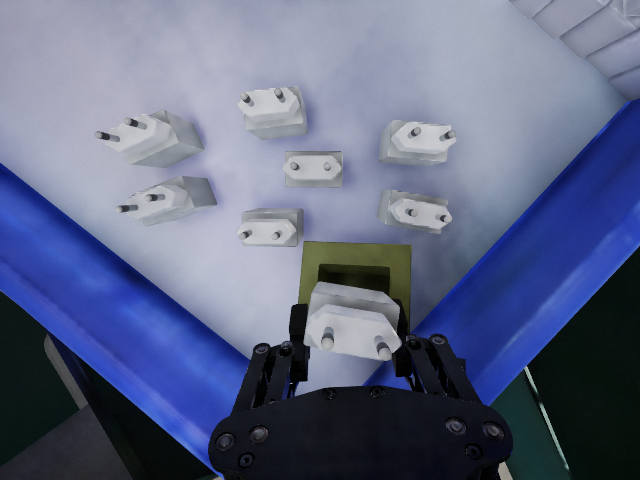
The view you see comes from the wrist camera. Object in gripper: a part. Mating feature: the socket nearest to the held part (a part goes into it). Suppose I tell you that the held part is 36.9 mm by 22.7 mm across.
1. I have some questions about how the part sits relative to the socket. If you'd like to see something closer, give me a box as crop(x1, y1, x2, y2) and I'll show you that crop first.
crop(240, 240, 440, 440)
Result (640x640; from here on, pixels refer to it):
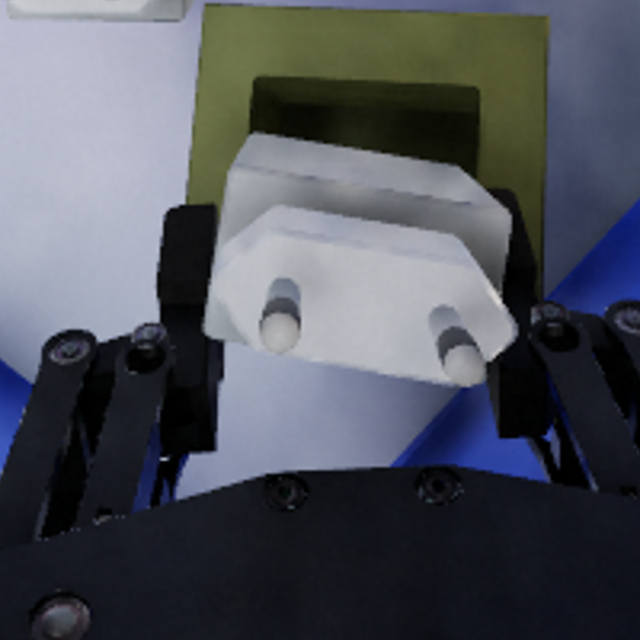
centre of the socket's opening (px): [360, 155]
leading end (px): [345, 214]
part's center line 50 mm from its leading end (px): [357, 277]
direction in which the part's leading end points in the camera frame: [0.05, 0.03, 1.00]

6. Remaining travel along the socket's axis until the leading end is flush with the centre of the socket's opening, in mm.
Can't tell exactly when looking along the axis: about 6 to 28 mm. A look from the side would help.
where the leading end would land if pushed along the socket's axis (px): [351, 218]

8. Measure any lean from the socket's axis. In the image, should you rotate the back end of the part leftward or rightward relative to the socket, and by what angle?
Leftward, 8°

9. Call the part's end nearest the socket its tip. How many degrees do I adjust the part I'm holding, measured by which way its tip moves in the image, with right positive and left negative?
8°

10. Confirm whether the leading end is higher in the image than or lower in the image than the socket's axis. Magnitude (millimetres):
lower, 11.0 mm

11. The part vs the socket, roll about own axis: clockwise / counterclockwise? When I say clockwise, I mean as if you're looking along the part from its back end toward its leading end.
clockwise

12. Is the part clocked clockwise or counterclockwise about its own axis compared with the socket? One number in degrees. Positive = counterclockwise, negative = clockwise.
-6

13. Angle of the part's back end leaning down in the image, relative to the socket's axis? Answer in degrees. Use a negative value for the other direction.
12

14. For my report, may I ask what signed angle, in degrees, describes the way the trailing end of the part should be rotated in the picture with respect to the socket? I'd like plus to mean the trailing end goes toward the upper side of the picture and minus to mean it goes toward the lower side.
+12°
